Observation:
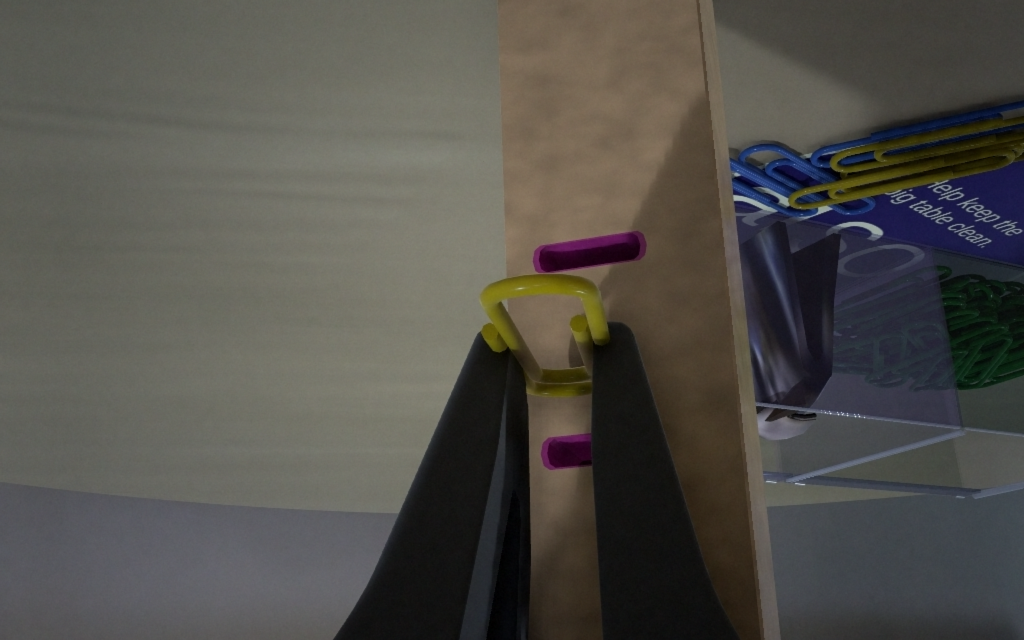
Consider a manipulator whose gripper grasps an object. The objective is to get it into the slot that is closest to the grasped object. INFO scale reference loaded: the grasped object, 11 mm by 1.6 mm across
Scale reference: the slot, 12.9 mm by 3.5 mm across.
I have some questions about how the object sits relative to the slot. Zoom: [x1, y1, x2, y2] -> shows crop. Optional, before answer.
[390, 210, 760, 580]
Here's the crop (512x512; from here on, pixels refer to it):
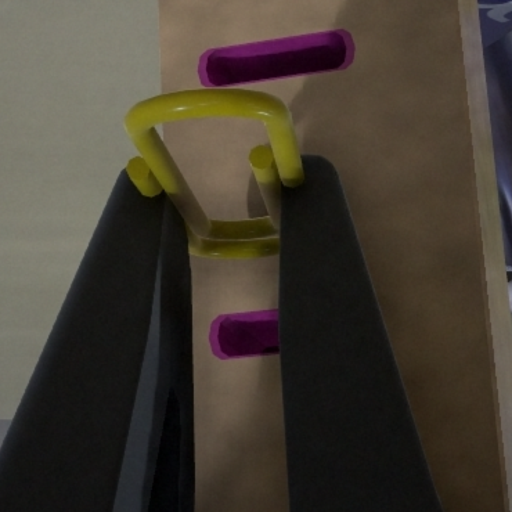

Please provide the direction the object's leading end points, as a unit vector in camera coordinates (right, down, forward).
[0.13, 0.22, 0.97]

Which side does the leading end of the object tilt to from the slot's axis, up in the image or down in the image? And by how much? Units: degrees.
5.9 deg up

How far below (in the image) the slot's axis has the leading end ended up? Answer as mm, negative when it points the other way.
-7

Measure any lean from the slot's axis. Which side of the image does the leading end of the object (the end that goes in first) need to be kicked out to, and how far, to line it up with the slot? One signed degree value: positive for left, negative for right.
-10.4°

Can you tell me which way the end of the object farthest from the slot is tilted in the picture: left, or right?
Right

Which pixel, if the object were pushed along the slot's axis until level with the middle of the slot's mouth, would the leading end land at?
(259, 255)

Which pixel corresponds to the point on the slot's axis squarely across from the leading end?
(285, 325)

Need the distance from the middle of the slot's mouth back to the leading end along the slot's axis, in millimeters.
2

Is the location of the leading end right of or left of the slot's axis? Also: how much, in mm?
3 mm left

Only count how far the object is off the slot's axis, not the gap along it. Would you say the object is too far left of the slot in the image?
Yes

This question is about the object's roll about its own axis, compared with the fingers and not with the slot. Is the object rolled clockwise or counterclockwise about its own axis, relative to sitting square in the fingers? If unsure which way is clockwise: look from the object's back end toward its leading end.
counterclockwise

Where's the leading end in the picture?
(253, 249)
